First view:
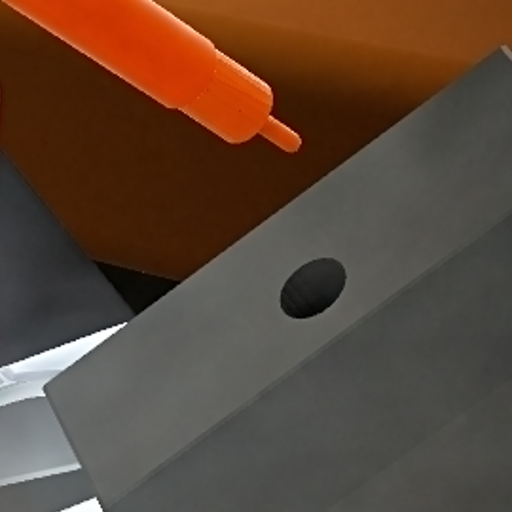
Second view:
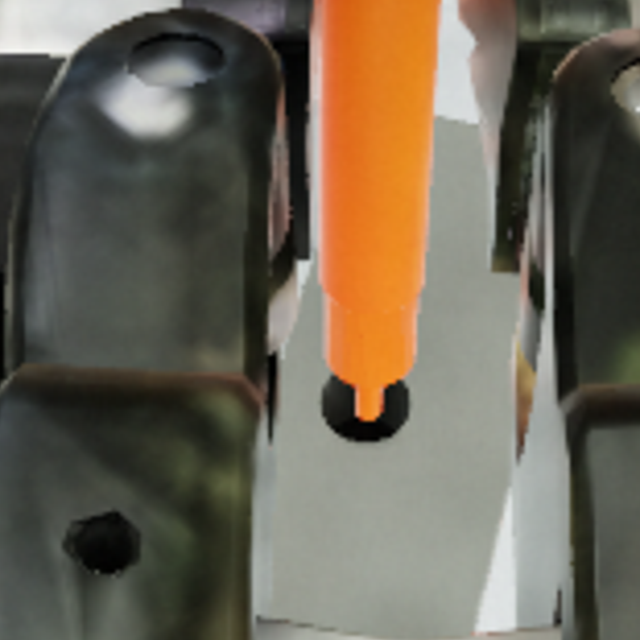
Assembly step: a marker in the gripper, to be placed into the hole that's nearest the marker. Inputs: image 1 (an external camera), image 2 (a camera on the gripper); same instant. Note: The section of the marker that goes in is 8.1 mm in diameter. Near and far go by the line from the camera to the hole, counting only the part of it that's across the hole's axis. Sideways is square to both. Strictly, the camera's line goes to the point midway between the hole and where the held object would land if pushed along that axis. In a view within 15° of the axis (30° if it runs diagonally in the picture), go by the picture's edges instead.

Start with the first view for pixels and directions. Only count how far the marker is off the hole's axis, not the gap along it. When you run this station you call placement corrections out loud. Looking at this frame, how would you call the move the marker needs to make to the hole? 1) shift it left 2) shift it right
1
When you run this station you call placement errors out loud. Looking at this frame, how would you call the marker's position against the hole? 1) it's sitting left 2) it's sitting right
2
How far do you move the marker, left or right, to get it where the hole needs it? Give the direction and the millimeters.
9 mm left
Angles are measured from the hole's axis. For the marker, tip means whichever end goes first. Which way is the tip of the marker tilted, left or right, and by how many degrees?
Right, 14 degrees
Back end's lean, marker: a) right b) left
b
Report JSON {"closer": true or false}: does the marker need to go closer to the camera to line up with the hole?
{"closer": true}
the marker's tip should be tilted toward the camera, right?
yes
